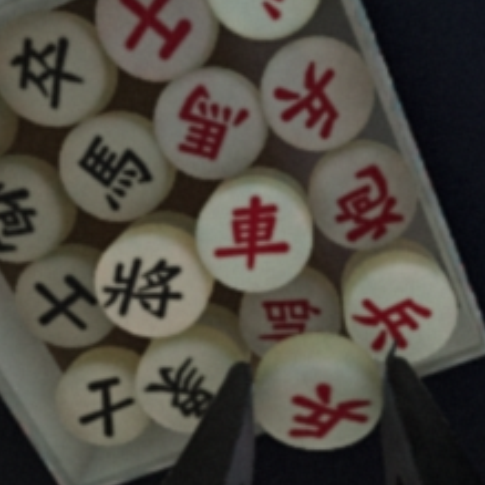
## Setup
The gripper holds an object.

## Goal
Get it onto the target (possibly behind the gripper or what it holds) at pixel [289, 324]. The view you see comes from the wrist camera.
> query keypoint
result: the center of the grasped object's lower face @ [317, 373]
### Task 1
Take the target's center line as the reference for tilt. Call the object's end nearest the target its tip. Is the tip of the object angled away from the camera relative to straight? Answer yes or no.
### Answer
no

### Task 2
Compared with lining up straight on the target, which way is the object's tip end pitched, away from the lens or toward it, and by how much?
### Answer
Toward the lens, 12°

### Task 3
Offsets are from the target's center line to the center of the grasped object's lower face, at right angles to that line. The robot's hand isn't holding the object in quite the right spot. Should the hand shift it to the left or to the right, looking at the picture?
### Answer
It should shift it to the left.

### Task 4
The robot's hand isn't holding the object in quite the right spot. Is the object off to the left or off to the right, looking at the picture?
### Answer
It's off to the right.

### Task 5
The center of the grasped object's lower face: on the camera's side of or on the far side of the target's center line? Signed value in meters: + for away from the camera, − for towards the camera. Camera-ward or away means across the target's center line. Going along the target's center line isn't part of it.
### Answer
0.000

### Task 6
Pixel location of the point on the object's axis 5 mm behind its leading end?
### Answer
[317, 393]

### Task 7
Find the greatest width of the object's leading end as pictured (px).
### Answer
120 px

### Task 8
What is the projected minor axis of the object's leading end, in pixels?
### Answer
86 px

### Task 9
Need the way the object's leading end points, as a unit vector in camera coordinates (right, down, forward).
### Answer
[0.02, -0.42, 0.91]

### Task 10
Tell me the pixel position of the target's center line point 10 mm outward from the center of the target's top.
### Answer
[287, 348]

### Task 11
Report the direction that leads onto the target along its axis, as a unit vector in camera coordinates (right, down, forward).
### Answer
[0.01, -0.22, 0.97]

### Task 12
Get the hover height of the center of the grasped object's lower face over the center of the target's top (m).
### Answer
0.018 m

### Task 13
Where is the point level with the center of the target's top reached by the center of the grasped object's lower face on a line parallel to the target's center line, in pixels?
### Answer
[317, 325]
